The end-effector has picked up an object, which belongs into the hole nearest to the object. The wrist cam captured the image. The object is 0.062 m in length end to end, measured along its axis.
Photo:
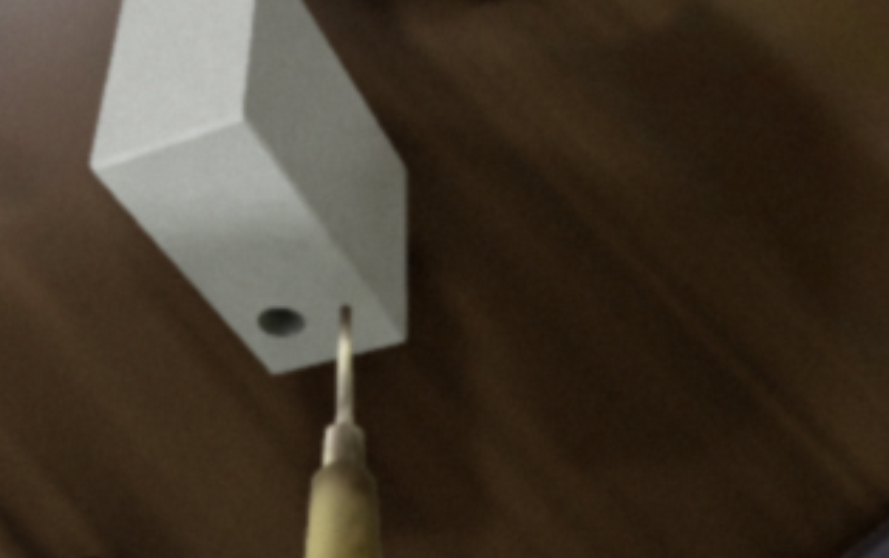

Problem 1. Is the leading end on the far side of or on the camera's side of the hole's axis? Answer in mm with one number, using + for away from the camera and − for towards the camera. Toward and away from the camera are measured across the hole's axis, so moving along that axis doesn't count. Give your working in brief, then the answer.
Leading end at (345, 304), hole at (281, 322)
Gap along the axis ≈ 0.9 mm
Pushed straight in, it lands at (346, 297)
Its miss has a component of 28.6 px towards the camera
Scale that way ≈ 5.37 px/mm
Offset = 28.6 / 5.37 = 5.3 mm
Answer: -5.3
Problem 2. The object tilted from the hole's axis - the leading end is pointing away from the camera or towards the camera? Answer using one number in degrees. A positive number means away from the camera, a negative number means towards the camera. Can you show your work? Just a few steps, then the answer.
If it were straight, the object would be seen about 52° from end-on
It's seen about 54° from end-on
Its back end leans 54 - 52 = 2° away from the camera, so its leading end points towards the camera
Answer: -2
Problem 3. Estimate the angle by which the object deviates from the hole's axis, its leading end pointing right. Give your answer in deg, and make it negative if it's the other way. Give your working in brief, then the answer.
Leading end at (345, 304)
20 mm back along its center line: (344, 461)
If it were straight, that would be at (340, 458)
The difference has a component of 4.5 px right
At about 9.79 px/mm, that's 4.5 / 9.79 = 0.5 mm
Its back end leans asin(0.5 / 20) = 1° that way, so its leading end points left
Answer: -1
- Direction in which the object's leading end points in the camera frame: [0.02, -0.81, 0.59]
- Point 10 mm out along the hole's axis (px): (276, 394)
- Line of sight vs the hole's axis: 53°
